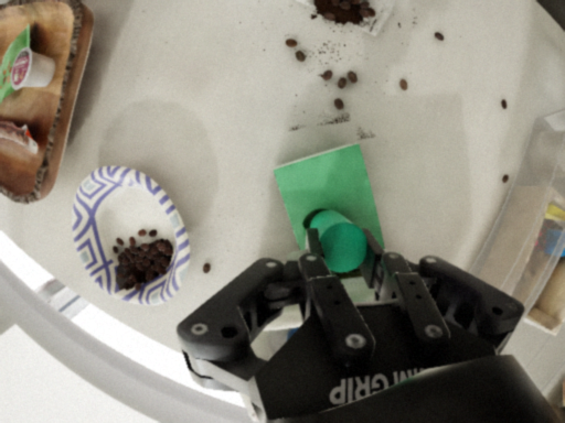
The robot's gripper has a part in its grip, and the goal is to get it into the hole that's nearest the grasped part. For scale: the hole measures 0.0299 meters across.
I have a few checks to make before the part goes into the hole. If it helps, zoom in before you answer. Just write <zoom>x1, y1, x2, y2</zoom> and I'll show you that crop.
<zoom>270, 190, 390, 310</zoom>
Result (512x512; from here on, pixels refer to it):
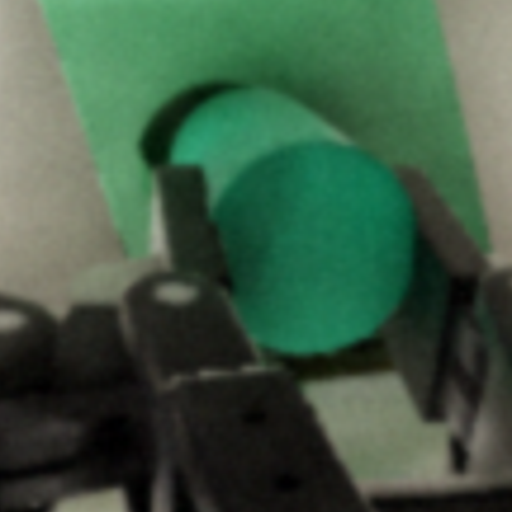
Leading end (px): (248, 166)
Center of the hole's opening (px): (218, 160)
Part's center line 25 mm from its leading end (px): (271, 194)
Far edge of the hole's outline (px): (242, 232)
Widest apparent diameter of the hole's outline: 163 px
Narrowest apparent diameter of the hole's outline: 153 px
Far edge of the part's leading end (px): (272, 238)
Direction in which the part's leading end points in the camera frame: [0.03, -0.12, 0.99]
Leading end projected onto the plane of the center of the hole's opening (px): (246, 160)
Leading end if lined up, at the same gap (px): (220, 167)

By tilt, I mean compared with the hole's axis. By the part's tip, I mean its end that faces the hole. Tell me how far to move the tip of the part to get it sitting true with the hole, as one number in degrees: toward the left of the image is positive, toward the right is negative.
-4°

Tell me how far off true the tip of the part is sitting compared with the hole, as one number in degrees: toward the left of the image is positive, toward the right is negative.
4°

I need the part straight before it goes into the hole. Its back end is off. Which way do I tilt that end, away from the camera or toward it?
Away from the camera.
